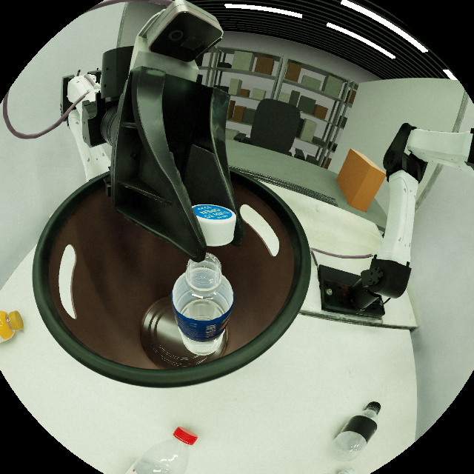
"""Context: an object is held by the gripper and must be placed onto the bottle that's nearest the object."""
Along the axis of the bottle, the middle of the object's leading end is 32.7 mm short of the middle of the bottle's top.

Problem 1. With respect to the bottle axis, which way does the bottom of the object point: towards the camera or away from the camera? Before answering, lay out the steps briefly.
If it were straight, the object would be seen about 47° from end-on
It's seen about 63° from end-on
Its tail end leans 63 - 47 = 16° away from the camera, so its bottom points towards the camera
Answer: Towards
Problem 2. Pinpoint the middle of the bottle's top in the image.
(204,264)
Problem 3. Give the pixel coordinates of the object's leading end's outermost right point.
(233,236)
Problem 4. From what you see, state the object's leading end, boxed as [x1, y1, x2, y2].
[184, 223, 233, 246]
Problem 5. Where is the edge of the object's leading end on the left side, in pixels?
(184,230)
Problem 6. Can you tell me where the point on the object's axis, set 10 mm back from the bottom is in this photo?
(211,219)
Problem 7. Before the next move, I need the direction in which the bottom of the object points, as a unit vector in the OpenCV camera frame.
[-0.17, 0.88, 0.44]
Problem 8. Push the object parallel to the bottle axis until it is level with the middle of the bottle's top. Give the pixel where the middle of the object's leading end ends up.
(206,264)
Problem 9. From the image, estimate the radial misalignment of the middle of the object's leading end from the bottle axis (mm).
1.6 mm
